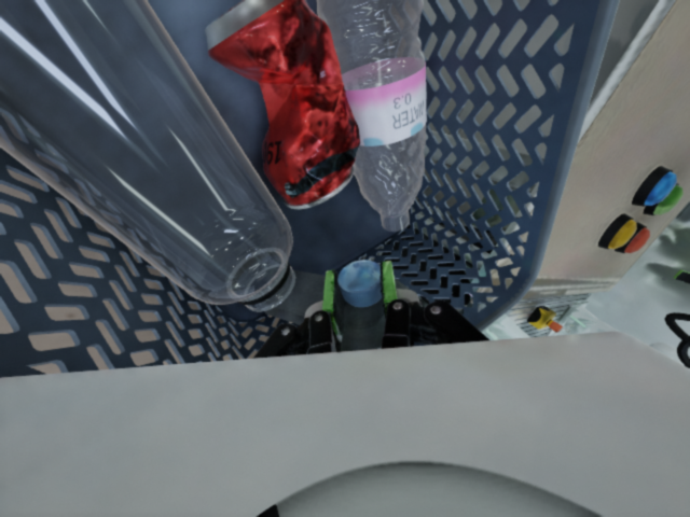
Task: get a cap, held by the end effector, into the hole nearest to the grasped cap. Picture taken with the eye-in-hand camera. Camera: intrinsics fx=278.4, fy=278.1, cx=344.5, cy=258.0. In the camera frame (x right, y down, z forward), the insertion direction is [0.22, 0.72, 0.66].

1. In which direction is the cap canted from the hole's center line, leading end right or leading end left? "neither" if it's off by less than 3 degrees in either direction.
neither
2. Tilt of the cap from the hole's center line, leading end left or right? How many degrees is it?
0.0 degrees
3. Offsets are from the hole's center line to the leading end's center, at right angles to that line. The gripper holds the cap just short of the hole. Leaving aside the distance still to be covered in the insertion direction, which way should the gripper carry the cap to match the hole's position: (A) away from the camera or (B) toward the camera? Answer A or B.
B
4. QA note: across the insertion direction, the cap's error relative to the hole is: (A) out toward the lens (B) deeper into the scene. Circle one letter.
B
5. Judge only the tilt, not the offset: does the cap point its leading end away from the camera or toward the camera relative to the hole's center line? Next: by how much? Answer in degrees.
toward, 1.2 degrees
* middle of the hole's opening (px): [361, 306]
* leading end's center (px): [364, 291]
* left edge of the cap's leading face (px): [344, 297]
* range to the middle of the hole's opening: 20.0 cm
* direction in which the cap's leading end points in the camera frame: [0.23, 0.73, 0.64]
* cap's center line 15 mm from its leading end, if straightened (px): [360, 277]
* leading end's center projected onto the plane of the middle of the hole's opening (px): [366, 298]
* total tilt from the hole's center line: 1.2 degrees
